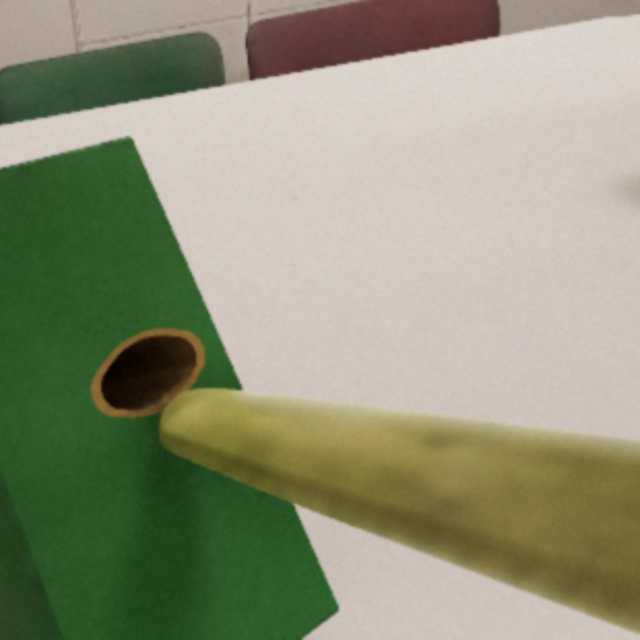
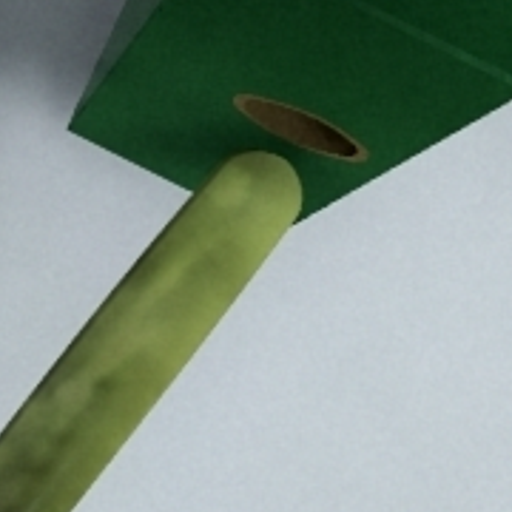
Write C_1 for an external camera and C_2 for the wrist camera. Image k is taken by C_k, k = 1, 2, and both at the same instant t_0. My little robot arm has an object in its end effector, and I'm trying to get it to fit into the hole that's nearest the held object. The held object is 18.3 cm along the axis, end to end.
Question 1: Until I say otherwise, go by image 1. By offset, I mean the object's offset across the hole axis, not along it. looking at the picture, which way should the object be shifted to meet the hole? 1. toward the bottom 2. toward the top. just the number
2
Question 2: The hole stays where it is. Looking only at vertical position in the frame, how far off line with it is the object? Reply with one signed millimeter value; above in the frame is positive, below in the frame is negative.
-6 mm
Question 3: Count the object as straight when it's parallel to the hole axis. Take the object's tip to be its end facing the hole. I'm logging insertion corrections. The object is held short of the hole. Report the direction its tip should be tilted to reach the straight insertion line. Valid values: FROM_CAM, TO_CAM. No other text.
TO_CAM
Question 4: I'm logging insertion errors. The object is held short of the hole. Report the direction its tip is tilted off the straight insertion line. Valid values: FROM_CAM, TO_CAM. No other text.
FROM_CAM
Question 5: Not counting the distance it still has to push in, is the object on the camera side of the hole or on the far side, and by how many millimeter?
On the far side, 2 mm.
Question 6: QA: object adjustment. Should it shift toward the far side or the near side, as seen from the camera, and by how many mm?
Near side, 2 mm
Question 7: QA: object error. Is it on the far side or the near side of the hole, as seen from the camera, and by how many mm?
Far side, 2 mm
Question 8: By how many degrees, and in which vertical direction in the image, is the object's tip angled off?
8° up
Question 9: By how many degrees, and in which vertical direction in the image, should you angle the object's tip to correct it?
8° down
